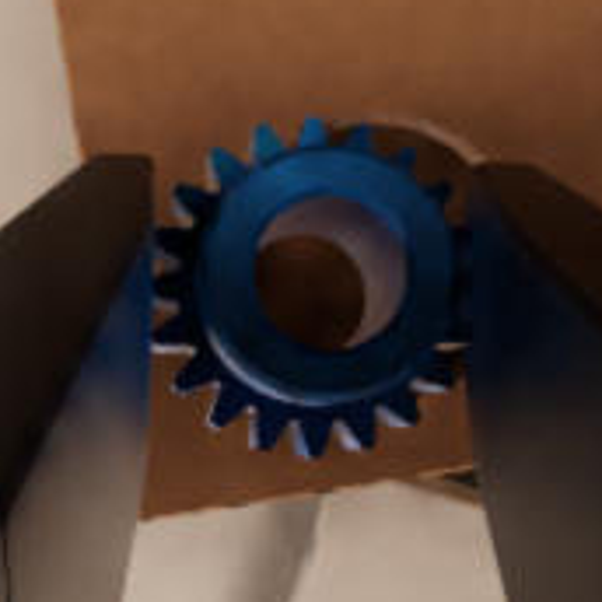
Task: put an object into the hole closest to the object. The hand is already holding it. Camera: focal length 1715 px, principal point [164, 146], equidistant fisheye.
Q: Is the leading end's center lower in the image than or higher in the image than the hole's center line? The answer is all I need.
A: lower
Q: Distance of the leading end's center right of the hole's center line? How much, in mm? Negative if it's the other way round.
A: -6.1
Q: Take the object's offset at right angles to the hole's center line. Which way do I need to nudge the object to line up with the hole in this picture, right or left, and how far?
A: Right, 6.1 mm
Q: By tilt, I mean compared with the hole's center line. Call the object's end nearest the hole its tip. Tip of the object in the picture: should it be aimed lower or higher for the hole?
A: higher
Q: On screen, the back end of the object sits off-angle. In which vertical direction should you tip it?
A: Down
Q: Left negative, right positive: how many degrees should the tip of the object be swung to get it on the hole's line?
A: 6°
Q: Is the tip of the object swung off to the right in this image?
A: No.
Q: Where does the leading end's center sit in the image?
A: [302, 297]
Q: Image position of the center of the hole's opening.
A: [379, 258]
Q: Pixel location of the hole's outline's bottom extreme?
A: [378, 404]
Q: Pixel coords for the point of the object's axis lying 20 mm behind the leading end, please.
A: [329, 272]
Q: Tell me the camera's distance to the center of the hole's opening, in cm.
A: 14.4 cm
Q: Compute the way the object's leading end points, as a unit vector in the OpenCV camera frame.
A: [0.00, 0.16, 0.99]
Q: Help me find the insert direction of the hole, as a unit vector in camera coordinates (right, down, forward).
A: [0.10, 0.06, 0.99]
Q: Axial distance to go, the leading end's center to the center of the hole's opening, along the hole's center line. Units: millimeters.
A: Hard to tell when looking along the axis: roughly 21 to 37 mm. A look from the side would help.
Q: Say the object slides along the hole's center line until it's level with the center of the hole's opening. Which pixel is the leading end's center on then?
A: [306, 289]
